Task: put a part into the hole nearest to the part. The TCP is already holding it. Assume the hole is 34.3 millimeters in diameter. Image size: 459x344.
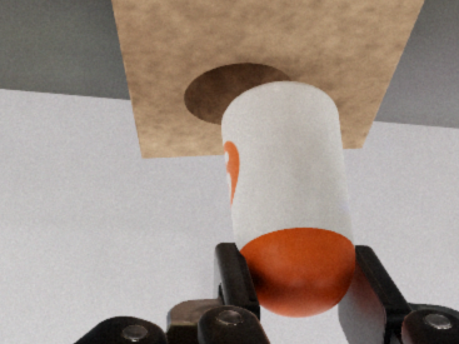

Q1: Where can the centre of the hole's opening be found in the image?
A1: (238, 96)
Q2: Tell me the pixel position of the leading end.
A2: (278, 116)
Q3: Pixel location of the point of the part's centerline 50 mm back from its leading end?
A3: (296, 270)
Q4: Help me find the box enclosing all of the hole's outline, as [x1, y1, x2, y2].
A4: [184, 63, 294, 125]
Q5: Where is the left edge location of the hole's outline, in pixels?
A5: (184, 103)
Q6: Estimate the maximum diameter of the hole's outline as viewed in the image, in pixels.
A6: 111 px
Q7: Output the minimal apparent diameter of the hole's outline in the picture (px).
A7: 62 px
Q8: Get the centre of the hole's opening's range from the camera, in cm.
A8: 20.5 cm
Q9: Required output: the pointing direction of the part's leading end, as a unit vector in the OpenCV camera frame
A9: [0.01, -0.81, 0.59]
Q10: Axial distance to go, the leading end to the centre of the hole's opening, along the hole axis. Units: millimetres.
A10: 13 mm
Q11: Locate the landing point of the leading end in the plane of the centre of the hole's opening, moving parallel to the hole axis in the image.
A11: (274, 81)
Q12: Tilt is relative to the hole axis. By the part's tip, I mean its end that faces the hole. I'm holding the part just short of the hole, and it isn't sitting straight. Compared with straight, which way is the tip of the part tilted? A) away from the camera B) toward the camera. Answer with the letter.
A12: A
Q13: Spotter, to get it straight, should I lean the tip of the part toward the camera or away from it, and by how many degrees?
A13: Toward the camera, 9°
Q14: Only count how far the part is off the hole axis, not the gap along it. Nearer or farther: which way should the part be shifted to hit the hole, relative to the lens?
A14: Farther
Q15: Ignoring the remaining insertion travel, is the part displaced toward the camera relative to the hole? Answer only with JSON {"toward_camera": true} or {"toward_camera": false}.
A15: {"toward_camera": true}
